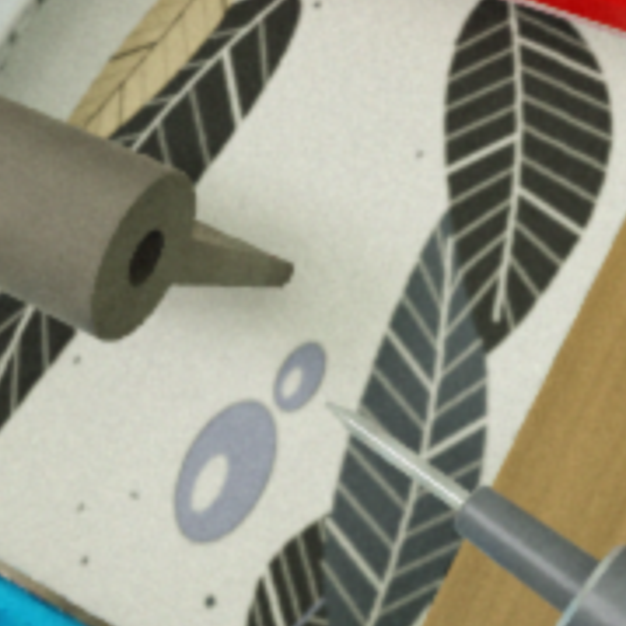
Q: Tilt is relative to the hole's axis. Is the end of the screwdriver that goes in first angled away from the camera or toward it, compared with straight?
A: away
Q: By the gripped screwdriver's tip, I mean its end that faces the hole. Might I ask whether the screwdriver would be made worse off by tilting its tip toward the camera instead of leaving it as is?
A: No
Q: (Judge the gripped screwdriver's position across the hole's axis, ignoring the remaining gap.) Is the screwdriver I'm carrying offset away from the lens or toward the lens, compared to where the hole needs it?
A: It's offset toward the lens.
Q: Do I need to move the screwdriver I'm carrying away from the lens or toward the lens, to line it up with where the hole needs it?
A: I need to move it away from the lens.
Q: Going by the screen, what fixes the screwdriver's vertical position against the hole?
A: Bring it higher
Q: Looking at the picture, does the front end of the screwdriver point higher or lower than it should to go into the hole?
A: higher
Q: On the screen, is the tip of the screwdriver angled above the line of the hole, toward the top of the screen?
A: Yes
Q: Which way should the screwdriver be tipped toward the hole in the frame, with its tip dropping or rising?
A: dropping
